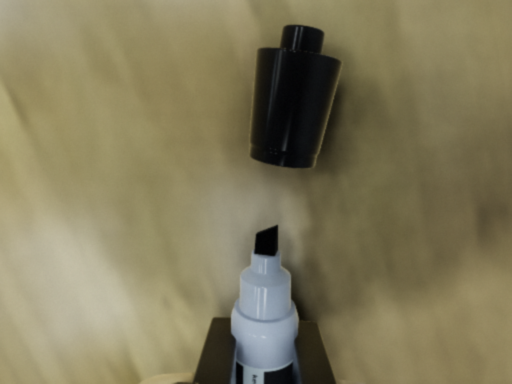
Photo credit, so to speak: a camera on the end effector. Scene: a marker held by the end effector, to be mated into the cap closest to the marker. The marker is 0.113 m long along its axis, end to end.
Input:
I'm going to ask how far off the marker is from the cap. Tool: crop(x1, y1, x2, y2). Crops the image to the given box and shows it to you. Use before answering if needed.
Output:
crop(170, 140, 400, 370)
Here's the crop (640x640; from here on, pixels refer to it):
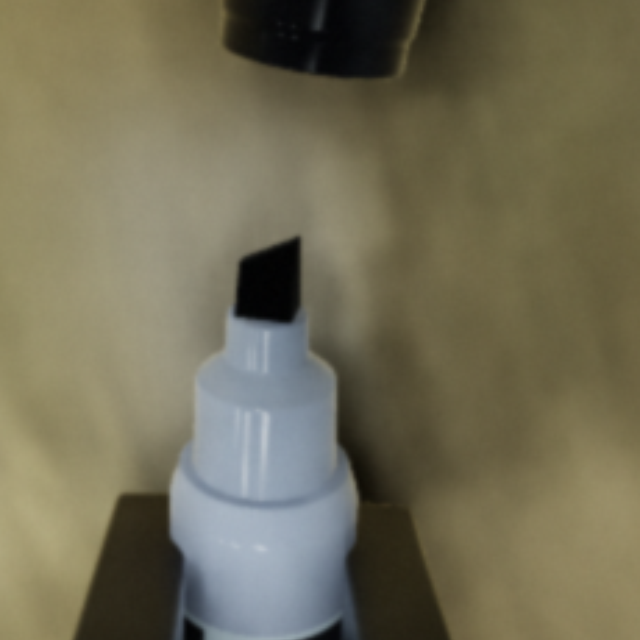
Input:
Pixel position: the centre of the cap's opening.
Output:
(310,58)
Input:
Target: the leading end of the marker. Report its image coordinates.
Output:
(280,236)
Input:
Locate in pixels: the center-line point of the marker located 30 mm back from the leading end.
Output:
(271,554)
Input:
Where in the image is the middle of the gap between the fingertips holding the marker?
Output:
(260,599)
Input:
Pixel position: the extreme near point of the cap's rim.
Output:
(307,72)
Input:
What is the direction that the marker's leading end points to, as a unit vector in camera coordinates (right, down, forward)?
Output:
[0.02, -0.97, -0.25]
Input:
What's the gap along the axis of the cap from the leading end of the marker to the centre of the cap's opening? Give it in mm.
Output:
14.5 mm
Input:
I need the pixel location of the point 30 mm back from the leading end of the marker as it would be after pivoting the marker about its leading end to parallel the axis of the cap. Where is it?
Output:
(226,551)
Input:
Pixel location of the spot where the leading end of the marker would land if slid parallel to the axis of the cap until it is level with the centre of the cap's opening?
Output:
(309,64)
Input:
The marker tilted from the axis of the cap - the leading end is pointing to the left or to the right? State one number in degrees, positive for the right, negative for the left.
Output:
-8
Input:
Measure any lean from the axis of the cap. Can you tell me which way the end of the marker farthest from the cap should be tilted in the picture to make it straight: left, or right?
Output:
Left
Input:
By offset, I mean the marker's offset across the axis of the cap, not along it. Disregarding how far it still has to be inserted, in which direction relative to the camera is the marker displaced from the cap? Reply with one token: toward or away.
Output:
toward
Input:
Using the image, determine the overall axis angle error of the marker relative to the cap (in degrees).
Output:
8°
